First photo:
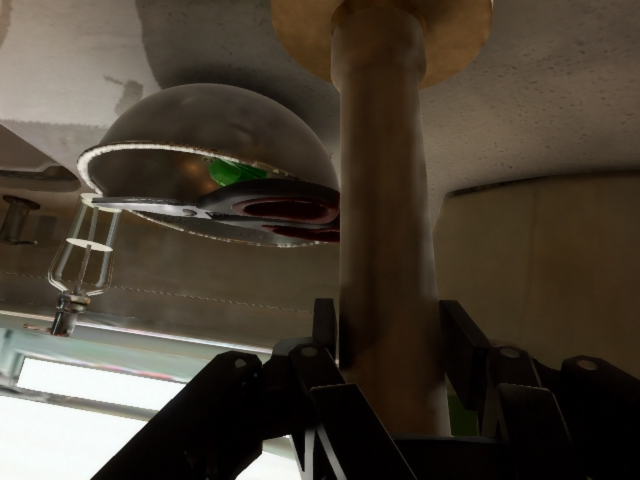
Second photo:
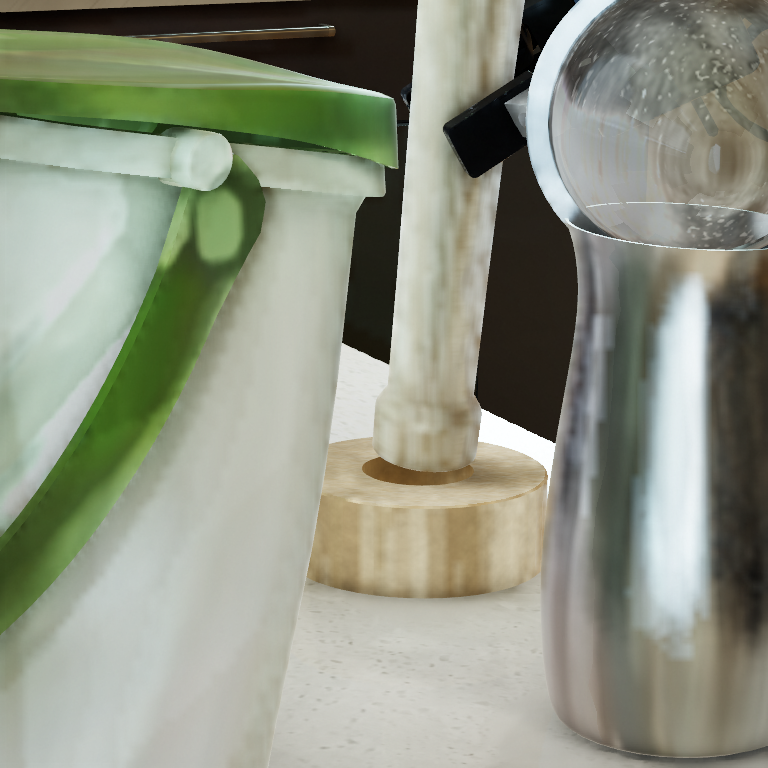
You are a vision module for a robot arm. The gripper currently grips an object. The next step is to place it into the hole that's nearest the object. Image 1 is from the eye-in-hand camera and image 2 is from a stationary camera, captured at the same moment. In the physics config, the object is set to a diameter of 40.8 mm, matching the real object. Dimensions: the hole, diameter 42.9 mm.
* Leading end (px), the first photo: (376, 39)
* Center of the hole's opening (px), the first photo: (377, 30)
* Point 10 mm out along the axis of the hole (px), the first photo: (374, 48)
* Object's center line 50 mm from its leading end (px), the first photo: (381, 139)
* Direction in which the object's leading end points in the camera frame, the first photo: [0.00, -0.95, 0.30]
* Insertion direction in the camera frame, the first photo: [0.14, -0.95, 0.27]
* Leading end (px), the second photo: (423, 452)
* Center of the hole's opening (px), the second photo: (417, 469)
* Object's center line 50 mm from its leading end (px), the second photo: (437, 327)
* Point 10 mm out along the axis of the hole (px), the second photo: (418, 443)
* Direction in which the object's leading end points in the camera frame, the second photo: [-0.09, 0.93, 0.37]
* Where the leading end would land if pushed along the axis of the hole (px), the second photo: (423, 469)
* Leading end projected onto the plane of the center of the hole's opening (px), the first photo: (378, 26)
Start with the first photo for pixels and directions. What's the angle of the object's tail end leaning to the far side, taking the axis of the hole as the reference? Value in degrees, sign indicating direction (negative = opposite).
-1
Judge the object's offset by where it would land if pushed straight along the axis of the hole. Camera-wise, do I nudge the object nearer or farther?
farther
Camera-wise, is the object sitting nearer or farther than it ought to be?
nearer
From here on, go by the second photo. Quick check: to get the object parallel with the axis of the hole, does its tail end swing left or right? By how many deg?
Left, 4°
